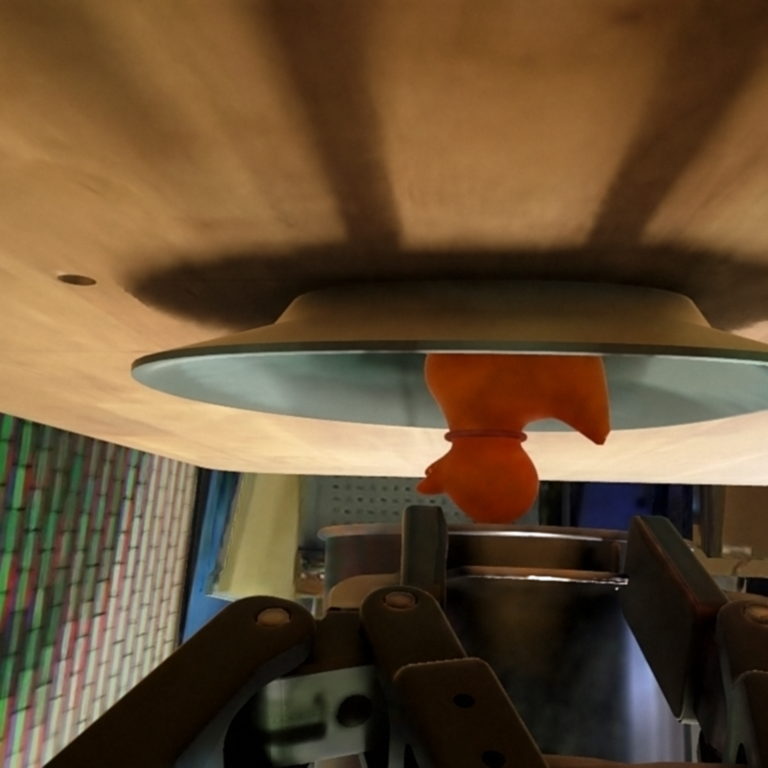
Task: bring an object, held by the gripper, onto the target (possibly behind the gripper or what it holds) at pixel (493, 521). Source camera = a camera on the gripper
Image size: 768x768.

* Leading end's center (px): [500, 537]
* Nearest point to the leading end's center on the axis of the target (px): [493, 537]
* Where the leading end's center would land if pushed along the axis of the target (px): [500, 521]
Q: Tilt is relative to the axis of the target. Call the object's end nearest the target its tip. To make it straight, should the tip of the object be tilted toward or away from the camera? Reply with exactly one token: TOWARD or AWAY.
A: TOWARD
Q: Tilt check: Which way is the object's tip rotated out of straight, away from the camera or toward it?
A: The tip is rotated 3.9° away from the camera.
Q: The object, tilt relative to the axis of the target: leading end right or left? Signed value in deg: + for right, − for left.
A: 0.0
